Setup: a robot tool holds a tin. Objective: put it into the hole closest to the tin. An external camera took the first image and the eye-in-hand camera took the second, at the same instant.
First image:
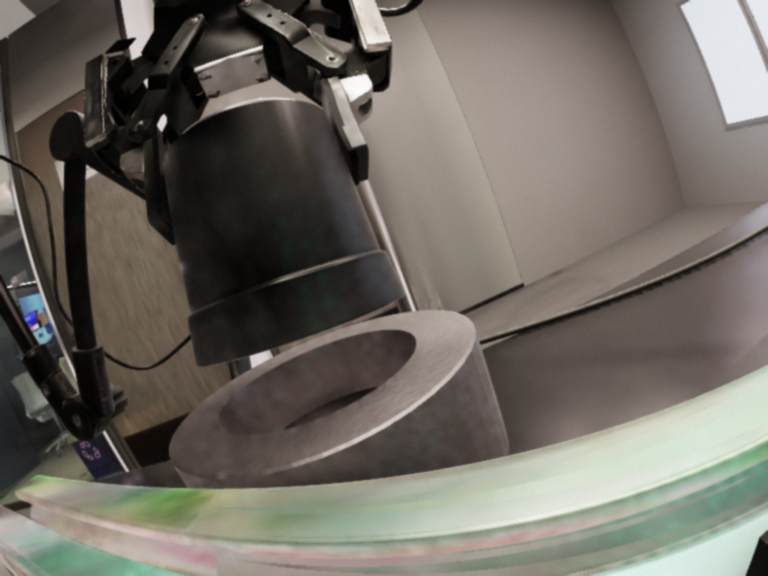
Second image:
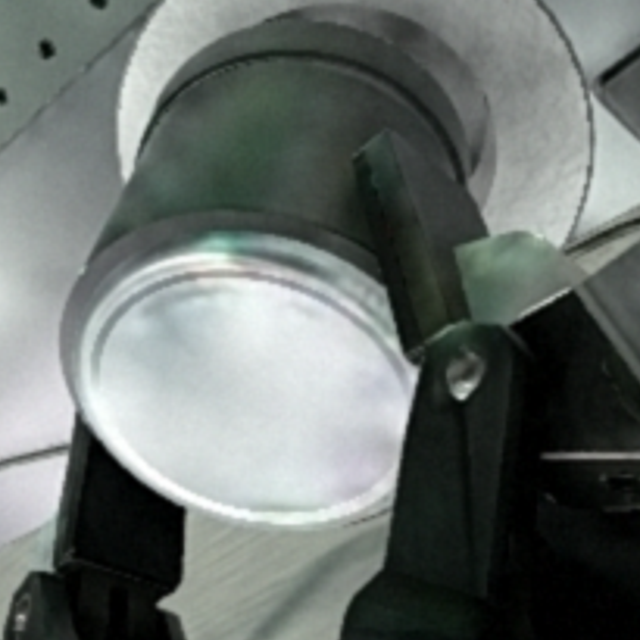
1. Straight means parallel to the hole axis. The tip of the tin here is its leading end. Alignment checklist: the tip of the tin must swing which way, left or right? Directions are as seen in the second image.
right
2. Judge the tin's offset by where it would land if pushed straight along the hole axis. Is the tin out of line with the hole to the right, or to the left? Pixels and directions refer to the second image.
left
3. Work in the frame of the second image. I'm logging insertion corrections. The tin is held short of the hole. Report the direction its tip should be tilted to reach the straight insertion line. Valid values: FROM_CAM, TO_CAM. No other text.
FROM_CAM
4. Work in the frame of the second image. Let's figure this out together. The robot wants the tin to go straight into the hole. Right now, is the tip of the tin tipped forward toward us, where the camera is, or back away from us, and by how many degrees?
Forward toward us, 5.9 degrees.
